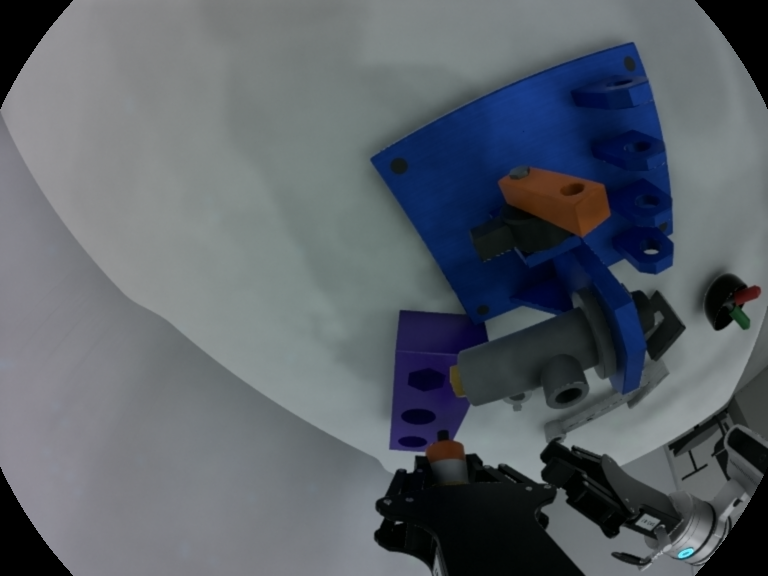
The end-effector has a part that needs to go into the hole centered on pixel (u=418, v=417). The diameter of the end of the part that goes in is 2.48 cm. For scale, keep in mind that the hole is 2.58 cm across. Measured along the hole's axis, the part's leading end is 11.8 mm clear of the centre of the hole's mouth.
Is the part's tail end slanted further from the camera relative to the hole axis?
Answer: No
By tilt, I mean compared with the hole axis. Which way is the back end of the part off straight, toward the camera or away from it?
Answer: Toward the camera, by 3.3°.
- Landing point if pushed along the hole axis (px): [442, 418]
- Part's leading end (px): [442, 432]
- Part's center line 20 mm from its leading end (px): [445, 456]
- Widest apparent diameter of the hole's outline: 35 px
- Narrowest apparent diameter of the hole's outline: 16 px
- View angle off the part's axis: 61.6°
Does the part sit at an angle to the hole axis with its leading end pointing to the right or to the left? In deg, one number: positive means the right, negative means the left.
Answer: -4.7
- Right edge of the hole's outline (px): [435, 417]
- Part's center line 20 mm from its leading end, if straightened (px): [442, 457]
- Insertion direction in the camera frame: [0.11, -0.59, 0.80]
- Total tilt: 5.7°
